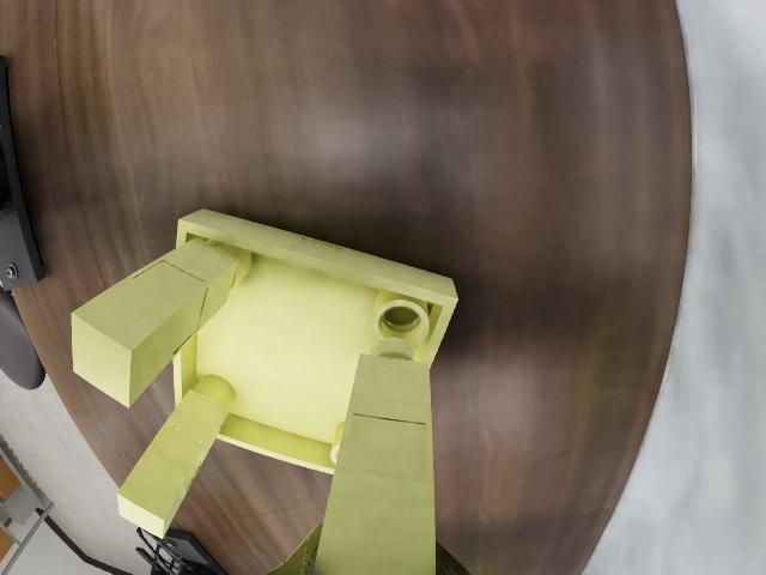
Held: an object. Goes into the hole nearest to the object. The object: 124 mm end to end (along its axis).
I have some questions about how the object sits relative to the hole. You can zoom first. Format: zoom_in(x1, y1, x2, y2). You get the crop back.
zoom_in(280, 260, 540, 520)
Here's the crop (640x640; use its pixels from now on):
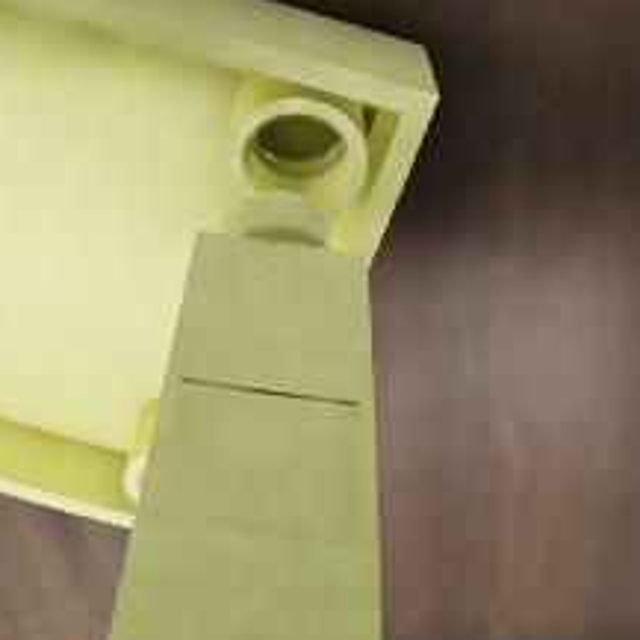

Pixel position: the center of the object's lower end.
(277, 229)

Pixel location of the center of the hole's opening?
(296, 163)

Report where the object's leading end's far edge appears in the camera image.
(275, 270)

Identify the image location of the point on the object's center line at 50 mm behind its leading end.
(262, 402)

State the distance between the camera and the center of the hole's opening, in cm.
21.0 cm

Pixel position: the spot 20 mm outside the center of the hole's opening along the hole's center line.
(294, 209)

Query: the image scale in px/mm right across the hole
4.5

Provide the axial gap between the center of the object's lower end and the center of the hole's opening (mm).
23.2 mm

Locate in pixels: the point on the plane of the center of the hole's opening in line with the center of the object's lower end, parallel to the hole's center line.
(280, 174)

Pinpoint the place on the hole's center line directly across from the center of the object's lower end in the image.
(294, 217)

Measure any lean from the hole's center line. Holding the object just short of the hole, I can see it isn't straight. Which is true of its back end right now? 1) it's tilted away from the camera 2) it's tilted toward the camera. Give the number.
1

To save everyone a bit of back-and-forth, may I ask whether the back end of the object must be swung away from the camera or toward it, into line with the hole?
Toward

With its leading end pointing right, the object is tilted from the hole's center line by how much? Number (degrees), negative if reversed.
1

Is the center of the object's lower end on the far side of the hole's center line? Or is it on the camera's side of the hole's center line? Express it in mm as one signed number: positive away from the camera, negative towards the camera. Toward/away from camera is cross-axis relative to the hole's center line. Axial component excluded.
3.1

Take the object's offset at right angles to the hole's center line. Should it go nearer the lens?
Yes
